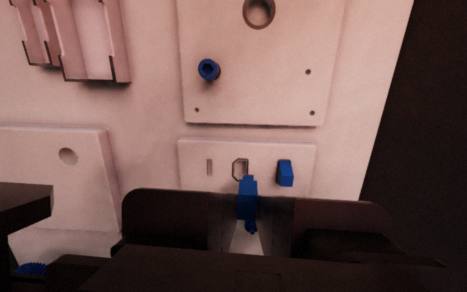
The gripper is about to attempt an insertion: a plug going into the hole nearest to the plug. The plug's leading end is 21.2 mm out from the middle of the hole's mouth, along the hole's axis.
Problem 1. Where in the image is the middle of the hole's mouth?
(240, 170)

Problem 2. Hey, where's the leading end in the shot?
(247, 183)

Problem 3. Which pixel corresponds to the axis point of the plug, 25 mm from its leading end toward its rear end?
(247, 206)

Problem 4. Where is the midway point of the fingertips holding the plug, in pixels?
(248, 201)

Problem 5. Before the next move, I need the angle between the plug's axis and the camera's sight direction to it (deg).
36°

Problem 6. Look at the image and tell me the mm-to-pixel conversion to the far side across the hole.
1.0

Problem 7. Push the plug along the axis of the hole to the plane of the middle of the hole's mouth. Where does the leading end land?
(247, 171)

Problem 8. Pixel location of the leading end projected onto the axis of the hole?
(239, 182)

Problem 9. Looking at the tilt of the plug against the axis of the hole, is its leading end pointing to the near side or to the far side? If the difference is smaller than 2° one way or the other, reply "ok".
Near side

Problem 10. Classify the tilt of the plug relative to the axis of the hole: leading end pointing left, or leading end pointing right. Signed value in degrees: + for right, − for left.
2

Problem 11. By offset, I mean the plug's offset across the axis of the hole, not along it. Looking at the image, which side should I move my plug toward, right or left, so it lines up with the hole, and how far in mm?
Left, 6.3 mm

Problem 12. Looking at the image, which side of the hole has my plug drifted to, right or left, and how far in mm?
Right, 6.3 mm

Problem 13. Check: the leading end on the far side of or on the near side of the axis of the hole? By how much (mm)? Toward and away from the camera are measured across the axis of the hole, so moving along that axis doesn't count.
Far side, 0.8 mm

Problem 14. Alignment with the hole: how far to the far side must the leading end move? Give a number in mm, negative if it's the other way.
-0.8
